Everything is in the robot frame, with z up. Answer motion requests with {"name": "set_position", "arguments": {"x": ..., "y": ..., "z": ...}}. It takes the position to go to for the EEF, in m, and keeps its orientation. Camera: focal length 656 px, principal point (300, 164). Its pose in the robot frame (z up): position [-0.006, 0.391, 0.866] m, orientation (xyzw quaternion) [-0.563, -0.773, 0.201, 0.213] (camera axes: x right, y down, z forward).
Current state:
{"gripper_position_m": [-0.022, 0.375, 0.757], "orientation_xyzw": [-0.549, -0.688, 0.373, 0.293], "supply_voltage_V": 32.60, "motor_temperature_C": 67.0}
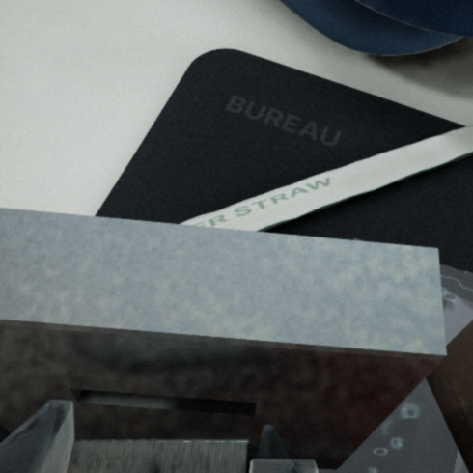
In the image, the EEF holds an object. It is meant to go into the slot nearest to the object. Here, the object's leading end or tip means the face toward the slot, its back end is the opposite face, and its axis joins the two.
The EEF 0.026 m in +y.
{"name": "set_position", "arguments": {"x": -0.022, "y": 0.401, "z": 0.757}}
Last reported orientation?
[-0.549, -0.688, 0.373, 0.293]
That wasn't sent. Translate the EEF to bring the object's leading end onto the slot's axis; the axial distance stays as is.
{"name": "set_position", "arguments": {"x": -0.021, "y": 0.373, "z": 0.737}}
